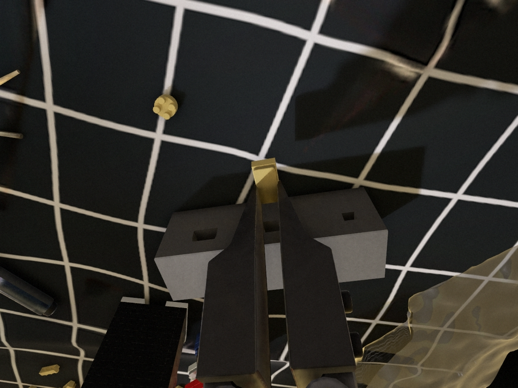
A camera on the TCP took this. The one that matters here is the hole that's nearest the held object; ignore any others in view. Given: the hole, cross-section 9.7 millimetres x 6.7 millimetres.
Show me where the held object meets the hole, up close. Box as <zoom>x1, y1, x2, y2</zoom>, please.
<zoom>240, 140, 380, 280</zoom>
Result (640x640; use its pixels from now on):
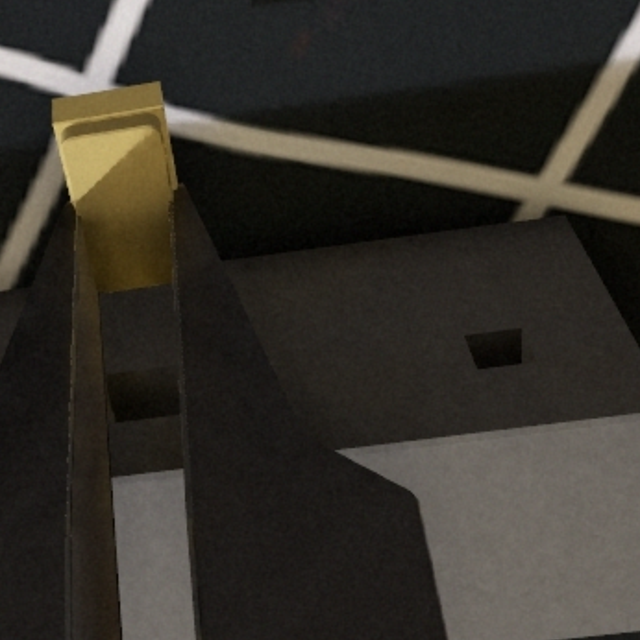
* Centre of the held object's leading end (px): (140, 271)
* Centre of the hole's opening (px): (162, 391)
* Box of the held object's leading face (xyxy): [90, 244, 190, 298]
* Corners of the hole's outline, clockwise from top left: (104, 374), (217, 359), (223, 409), (105, 424)
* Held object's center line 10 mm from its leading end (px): (119, 170)
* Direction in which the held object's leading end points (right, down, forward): [0.18, 0.74, 0.65]
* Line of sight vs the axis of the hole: 52°
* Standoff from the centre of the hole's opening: 14 mm
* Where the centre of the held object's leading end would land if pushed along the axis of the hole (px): (165, 415)
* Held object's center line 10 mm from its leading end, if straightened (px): (121, 157)
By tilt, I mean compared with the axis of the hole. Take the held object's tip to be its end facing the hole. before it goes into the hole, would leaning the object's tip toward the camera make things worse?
no
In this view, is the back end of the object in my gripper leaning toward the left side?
Yes
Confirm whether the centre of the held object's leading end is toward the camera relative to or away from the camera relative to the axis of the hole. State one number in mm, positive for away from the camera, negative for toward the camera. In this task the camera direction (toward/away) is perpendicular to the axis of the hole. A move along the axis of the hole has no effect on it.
-3
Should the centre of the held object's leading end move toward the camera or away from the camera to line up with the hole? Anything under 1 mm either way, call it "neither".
Away
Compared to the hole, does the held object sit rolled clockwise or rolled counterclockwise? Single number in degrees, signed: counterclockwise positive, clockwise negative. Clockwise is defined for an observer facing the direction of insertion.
0
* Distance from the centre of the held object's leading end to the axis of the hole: 3 mm
